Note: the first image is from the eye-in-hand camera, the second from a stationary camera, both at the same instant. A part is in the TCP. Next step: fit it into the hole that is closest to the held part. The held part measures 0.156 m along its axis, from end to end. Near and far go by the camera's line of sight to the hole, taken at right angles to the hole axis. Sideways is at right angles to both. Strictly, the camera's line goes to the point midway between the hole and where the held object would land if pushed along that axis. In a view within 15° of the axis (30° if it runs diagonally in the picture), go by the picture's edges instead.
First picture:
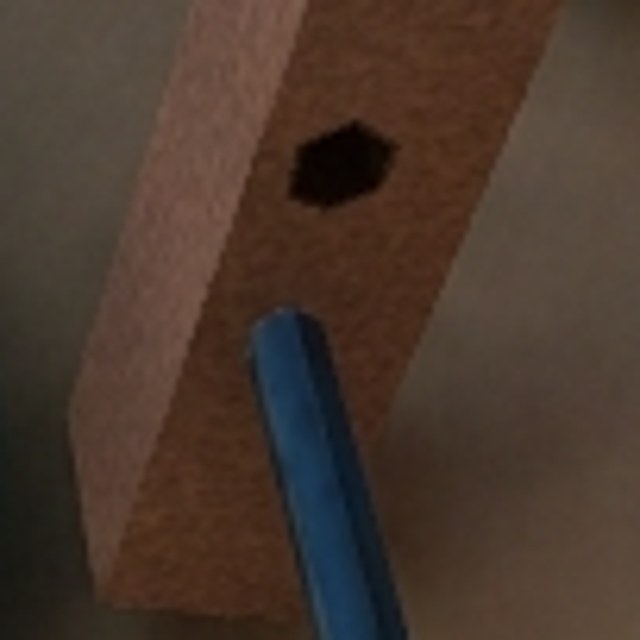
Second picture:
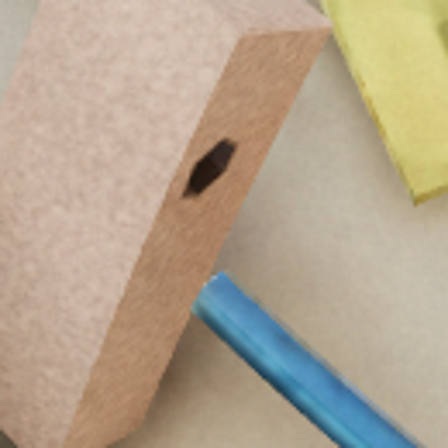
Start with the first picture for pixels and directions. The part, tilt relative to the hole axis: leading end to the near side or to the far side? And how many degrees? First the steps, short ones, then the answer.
If it were straight, the part would be seen about 41° from end-on
It's seen about 48° from end-on
Its back end leans 48 - 41 = 7° to the far side, so its leading end points to the near side
So: near side, 7°
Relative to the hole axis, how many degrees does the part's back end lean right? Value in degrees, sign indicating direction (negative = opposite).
0
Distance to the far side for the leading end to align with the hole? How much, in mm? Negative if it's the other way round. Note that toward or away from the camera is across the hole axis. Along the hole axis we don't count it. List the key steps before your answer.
The first picture: leading end at [281, 331], hole at [341, 166]
The second picture: leading end at [209, 287], hole at [210, 167]
Let g be the gap along the axis, d the offset away from the first picture's camera, and s the offset to the right in the first picture
s ≈ -9.1 mm
In the first picture it looks 12.4 mm out along the axis: 0.61 g + 0.79 d + 0.03 s = 12.4
In the second picture it looks 9.7 mm out along the axis: 0.91 g + 0.36 d + 0.2 s = 9.7
Solving: g = 9.1 mm, d = 9.0 mm
So: -9.0
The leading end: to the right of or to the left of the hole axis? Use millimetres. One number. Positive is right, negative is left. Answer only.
-9.1
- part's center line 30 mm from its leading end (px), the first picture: [349, 592]
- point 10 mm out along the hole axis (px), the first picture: [361, 234]
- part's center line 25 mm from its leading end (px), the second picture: [349, 417]
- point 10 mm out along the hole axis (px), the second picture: [263, 213]
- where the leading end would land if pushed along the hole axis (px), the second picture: [161, 244]
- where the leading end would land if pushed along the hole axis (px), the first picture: [265, 268]
